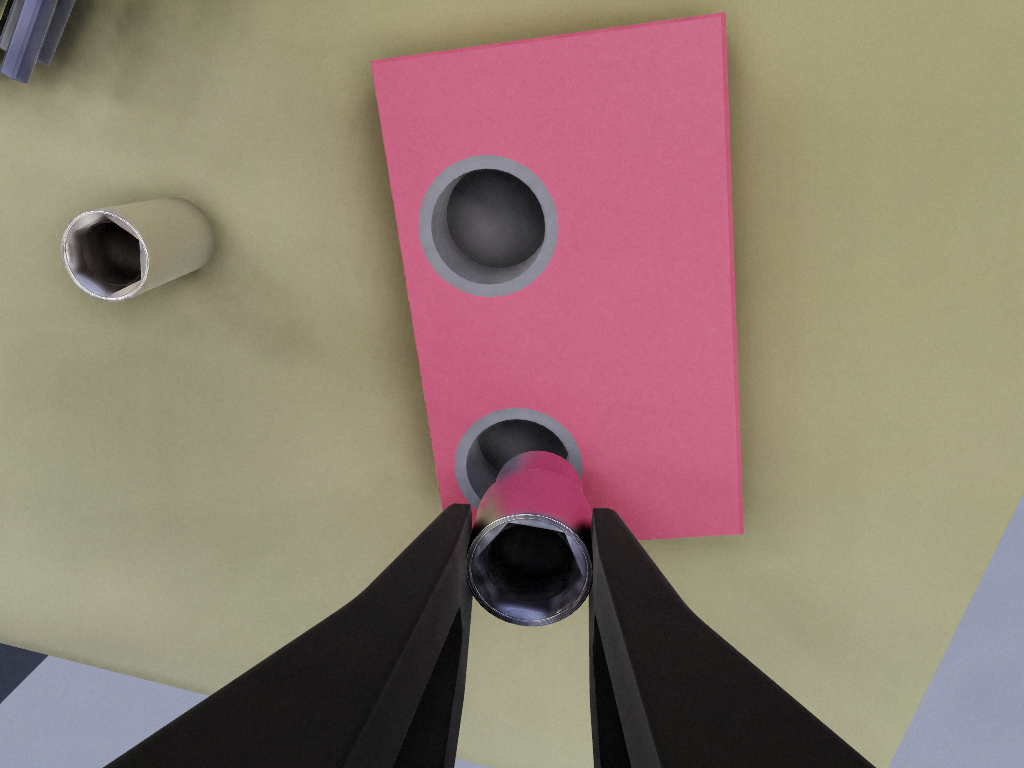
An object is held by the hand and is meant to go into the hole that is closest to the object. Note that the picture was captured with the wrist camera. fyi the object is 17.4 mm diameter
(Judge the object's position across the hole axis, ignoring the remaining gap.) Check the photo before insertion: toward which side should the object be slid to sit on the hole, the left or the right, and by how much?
The left, 4.0 mm
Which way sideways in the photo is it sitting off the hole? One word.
right
